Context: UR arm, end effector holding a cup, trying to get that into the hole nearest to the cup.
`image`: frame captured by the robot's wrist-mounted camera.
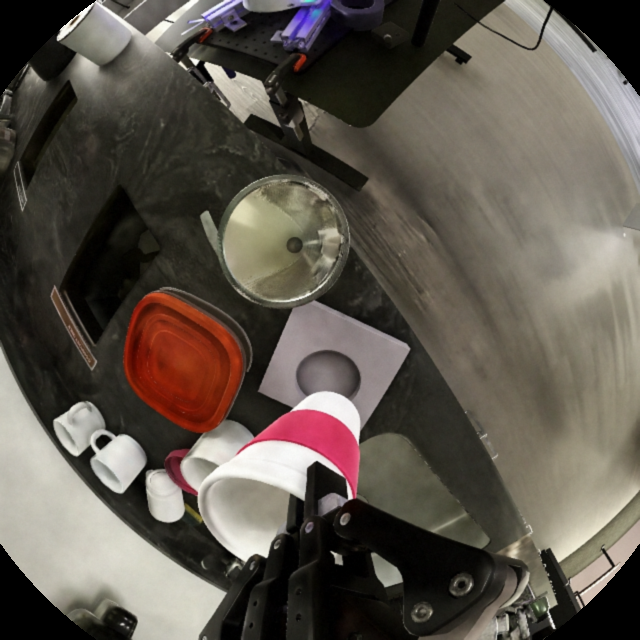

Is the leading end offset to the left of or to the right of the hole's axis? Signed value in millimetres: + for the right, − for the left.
5.3

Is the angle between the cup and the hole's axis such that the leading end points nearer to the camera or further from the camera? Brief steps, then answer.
Leading end at [328, 421]
50 mm back along its center line: [315, 444]
If it were straight, that would be at [324, 451]
The difference has a component of 5.8 px nearer to the camera
At about 0.84 px/mm, that's 5.8 / 0.84 = 6.9 mm
Its tail end leans asin(6.9 / 50) = 8° that way, so its leading end points further from the camera
Answer: further

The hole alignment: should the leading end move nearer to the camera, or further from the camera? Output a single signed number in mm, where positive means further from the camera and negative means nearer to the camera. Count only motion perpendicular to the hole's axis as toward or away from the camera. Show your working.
Leading end at [328, 421], hole at [327, 381]
Gap along the axis ≈ 36.7 mm
Pushed straight in, it lands at [329, 403]
Its miss has a component of 21.8 px further from the camera
Scale that way ≈ 0.76 px/mm
Offset = 21.8 / 0.76 = 28.7 mm
Answer: -28.7

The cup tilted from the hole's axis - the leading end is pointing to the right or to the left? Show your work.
Leading end at [328, 421]
50 mm back along its center line: [315, 444]
If it were straight, that would be at [324, 451]
The difference has a component of 9.8 px to the left
At about 1.14 px/mm, that's 9.8 / 1.14 = 8.6 mm
Its tail end leans asin(8.6 / 50) = 10° that way, so its leading end points to the right
Answer: right
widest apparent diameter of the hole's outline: 66 px
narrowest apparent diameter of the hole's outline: 59 px
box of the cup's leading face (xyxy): [297, 391, 360, 448]
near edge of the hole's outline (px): [330, 350]
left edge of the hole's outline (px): [294, 377]
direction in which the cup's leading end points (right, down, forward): [0.24, -0.06, 0.97]
